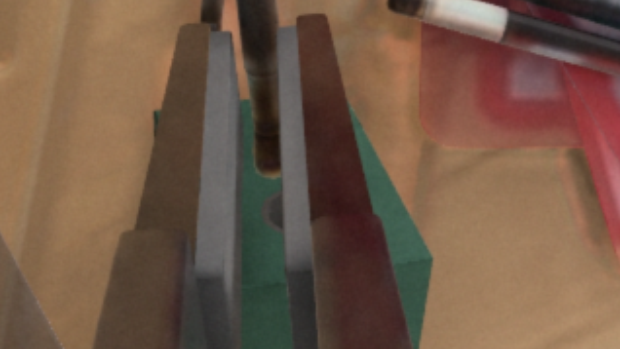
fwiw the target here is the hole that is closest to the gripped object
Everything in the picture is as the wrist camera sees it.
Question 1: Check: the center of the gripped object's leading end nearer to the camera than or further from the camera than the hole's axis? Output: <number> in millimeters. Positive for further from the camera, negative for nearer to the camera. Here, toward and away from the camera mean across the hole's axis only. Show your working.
Leading end at [273, 165], hole at [295, 211]
Gap along the axis ≈ 11.9 mm
Pushed straight in, it lands at [271, 223]
Its miss has a component of 13.4 px nearer to the camera
Scale that way ≈ 4.15 px/mm
Offset = 13.4 / 4.15 = 3.2 mm
Answer: -3.2
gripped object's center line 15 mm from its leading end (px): [265, 87]
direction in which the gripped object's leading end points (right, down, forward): [0.08, 0.83, 0.55]
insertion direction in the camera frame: [-0.03, 0.84, 0.54]
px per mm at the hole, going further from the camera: 4.1
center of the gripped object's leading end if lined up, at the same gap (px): [298, 154]
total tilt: 7°
